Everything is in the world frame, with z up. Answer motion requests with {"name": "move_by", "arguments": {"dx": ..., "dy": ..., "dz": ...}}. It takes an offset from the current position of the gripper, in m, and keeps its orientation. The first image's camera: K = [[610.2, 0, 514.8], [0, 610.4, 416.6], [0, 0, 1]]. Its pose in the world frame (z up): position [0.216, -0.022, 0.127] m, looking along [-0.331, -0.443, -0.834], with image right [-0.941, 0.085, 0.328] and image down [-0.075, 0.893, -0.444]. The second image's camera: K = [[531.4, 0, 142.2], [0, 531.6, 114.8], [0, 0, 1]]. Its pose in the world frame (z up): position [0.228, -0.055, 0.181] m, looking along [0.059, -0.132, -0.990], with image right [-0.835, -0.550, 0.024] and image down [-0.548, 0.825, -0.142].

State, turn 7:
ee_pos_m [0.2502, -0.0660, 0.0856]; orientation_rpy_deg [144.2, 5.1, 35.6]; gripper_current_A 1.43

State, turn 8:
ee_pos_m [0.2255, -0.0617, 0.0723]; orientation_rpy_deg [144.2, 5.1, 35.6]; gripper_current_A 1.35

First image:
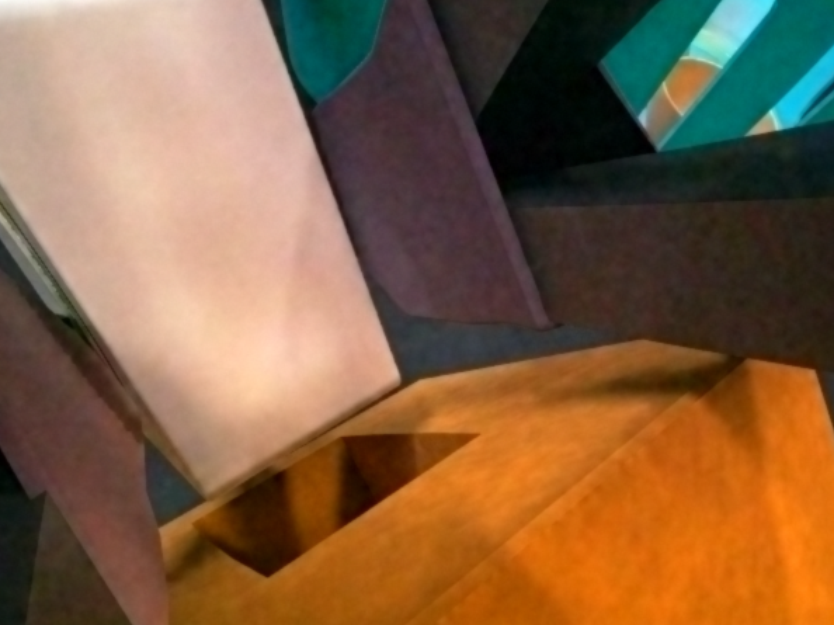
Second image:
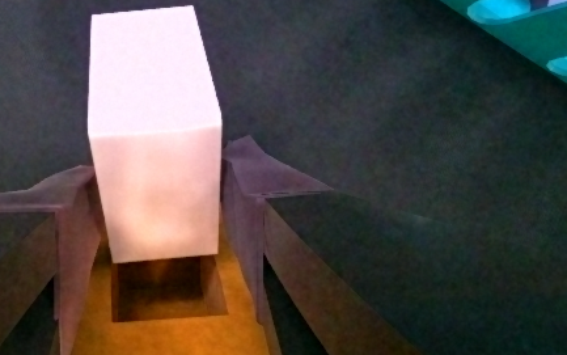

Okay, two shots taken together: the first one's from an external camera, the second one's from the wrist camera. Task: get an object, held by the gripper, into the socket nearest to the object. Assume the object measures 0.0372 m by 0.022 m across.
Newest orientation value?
[144.2, 5.1, 35.6]
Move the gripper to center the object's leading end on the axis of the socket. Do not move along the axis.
{"name": "move_by", "arguments": {"dx": -0.0023, "dy": 0.0034, "dz": 0.0078}}
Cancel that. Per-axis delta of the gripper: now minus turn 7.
[-0.0247, 0.0043, -0.0133]
